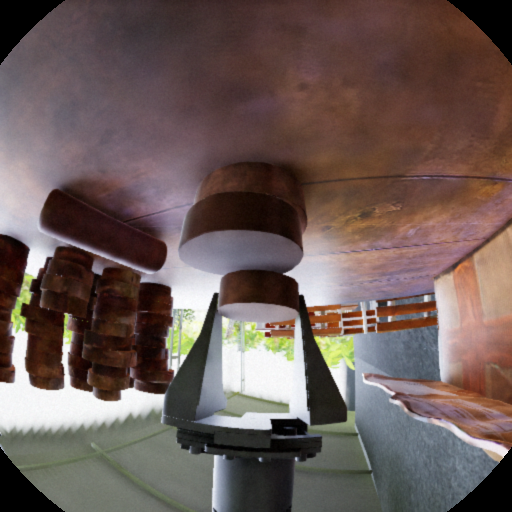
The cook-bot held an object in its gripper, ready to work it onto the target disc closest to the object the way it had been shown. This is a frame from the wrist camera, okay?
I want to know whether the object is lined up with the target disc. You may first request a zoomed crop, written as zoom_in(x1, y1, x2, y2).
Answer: zoom_in(150, 150, 360, 360)
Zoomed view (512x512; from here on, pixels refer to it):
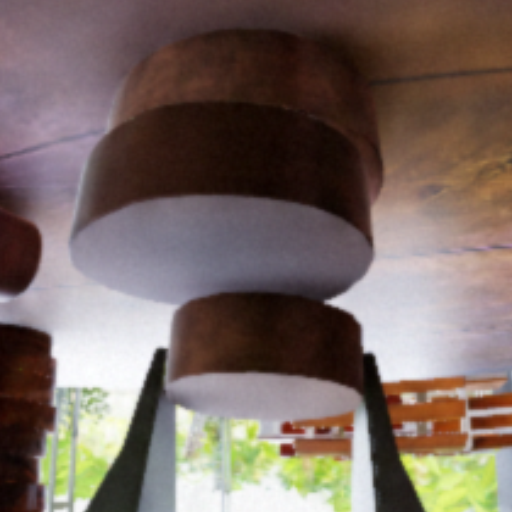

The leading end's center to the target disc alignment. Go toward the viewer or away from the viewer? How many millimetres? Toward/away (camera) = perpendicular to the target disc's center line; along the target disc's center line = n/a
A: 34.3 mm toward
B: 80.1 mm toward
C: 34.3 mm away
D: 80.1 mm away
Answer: A

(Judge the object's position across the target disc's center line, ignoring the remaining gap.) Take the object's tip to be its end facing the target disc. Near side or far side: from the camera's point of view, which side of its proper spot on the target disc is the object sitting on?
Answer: Far side

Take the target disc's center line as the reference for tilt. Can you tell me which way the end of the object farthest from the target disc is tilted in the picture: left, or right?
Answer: Left

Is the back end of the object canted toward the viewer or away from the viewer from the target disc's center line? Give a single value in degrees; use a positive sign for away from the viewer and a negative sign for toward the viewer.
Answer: -6

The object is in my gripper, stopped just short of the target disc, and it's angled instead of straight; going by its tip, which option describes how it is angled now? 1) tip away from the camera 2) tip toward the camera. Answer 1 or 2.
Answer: 1

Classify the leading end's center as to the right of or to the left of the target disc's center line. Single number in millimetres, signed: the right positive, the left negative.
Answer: 9.2

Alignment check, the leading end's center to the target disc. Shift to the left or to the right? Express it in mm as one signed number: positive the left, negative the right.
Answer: 9.2

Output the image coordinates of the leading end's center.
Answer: (265, 333)

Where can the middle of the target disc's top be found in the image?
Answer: (226, 270)

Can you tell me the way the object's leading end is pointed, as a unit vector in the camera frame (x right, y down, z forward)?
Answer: [0.04, -0.89, 0.46]

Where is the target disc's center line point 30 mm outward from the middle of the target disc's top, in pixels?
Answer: (222, 415)

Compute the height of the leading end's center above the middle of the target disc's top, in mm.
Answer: 5.3 mm

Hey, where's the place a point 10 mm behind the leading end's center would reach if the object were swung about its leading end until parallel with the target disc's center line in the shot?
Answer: (264, 370)

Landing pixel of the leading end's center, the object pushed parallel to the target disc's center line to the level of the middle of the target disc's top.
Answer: (265, 314)
